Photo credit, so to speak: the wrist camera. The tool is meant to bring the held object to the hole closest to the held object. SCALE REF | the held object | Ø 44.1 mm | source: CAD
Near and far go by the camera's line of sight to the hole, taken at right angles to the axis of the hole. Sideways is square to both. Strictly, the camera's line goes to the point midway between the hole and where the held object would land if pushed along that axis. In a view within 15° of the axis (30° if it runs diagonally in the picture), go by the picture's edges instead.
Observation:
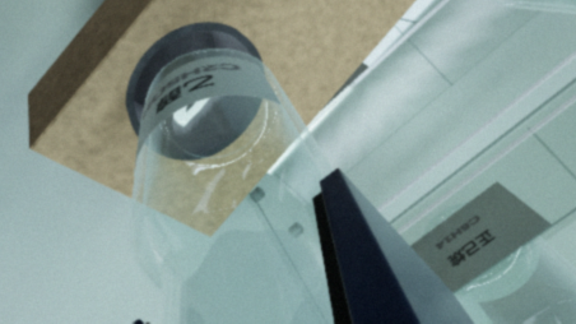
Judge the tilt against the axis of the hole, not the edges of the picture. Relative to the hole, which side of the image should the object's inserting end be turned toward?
Left
